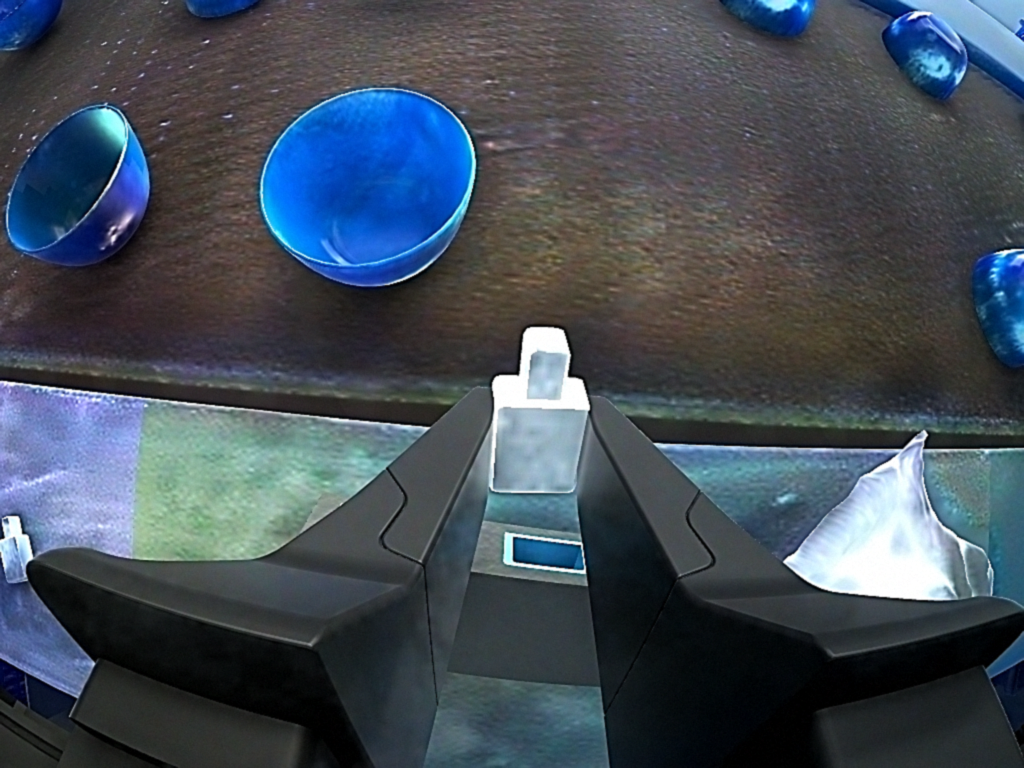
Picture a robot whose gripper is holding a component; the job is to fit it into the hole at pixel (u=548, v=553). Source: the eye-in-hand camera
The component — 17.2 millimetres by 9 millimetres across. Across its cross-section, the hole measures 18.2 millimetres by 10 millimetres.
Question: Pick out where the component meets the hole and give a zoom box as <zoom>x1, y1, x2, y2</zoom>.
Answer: <zoom>210, 270, 690, 750</zoom>
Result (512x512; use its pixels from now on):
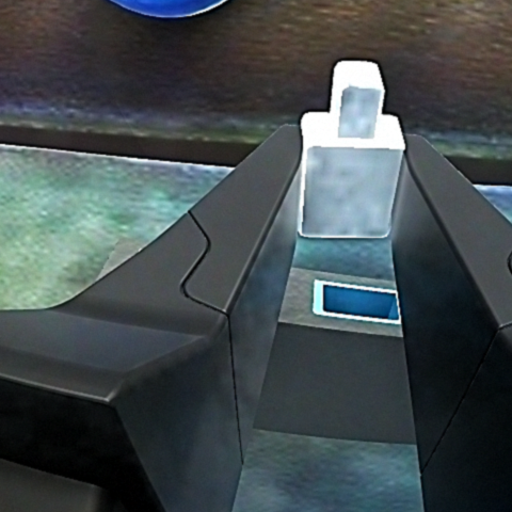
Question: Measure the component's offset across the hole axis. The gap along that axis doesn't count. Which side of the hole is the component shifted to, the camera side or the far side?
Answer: The camera side, 13.3 mm.
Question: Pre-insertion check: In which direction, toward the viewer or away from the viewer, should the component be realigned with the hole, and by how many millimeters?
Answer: Away from the viewer, 13.3 mm
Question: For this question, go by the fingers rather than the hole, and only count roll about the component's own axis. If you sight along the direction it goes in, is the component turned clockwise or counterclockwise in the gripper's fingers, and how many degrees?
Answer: Counterclockwise, 5 degrees
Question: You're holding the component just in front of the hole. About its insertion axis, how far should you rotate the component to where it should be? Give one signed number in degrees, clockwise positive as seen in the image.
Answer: +5°
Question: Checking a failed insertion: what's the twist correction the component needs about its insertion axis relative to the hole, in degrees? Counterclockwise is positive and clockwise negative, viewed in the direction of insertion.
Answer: -5°
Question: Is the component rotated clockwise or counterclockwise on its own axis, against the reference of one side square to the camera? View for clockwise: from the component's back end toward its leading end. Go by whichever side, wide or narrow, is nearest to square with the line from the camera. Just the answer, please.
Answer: Counterclockwise
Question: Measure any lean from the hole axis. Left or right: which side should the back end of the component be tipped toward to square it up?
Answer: Right
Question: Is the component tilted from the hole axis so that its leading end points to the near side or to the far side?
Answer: Far side
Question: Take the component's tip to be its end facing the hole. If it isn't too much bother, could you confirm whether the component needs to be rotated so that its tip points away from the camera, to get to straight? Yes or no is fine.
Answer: No
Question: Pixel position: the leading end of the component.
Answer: (342, 222)
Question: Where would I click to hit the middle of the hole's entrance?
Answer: (360, 302)
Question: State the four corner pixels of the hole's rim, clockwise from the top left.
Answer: (323, 284), (395, 293), (399, 320), (322, 311)
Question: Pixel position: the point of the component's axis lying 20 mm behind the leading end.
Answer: (352, 136)
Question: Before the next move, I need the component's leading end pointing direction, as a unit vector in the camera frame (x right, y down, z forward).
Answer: [-0.07, 0.84, 0.54]
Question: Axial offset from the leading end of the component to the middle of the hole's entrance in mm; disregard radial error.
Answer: 29.3 mm
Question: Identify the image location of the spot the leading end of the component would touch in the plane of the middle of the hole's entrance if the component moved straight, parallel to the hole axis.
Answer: (317, 330)
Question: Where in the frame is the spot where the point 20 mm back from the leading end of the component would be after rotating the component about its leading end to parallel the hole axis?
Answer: (362, 127)
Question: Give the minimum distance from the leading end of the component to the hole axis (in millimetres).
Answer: 15.5 mm
